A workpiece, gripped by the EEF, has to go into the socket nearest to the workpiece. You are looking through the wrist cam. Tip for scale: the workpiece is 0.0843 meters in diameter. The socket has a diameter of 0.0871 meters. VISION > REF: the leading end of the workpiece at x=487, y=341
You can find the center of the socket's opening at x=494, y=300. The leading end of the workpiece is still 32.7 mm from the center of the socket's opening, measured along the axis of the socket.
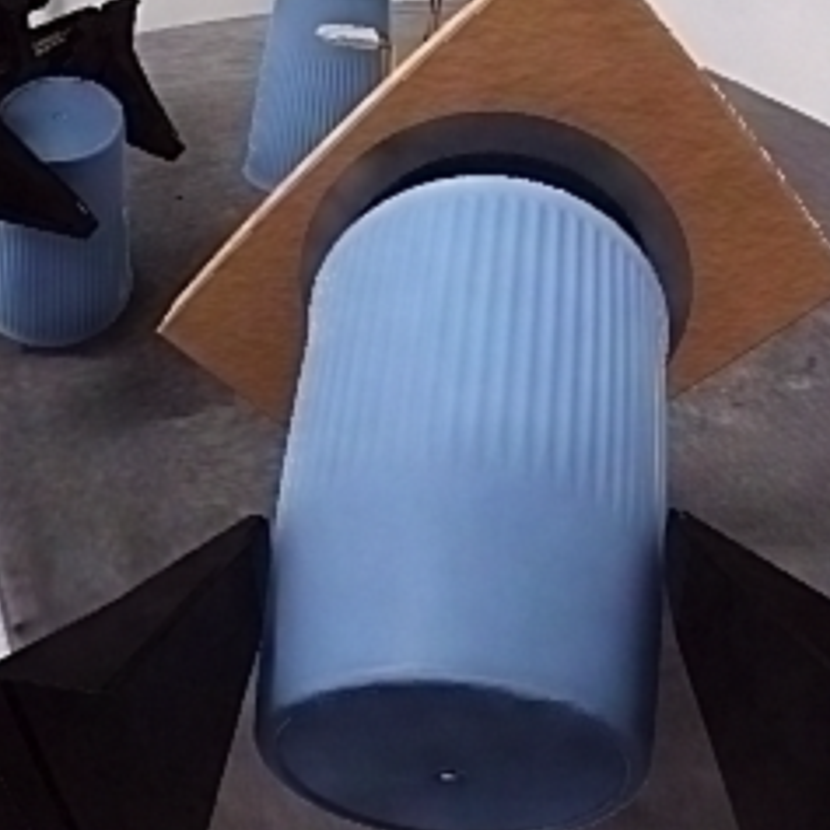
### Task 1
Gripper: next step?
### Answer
Move the workpiece 9.4 mm farther from the camera. Then guide it straight in.

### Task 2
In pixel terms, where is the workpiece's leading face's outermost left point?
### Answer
x=310, y=327

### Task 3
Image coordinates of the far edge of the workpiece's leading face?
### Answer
x=477, y=471

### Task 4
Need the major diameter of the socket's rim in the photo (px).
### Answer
316

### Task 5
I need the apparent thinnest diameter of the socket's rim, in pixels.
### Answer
267

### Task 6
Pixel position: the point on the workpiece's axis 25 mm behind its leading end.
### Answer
x=481, y=409

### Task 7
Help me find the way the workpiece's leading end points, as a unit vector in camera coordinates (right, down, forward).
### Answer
[0.04, -0.64, 0.76]

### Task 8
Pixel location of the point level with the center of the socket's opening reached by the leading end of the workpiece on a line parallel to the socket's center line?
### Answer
x=493, y=270

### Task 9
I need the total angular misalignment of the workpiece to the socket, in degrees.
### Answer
1
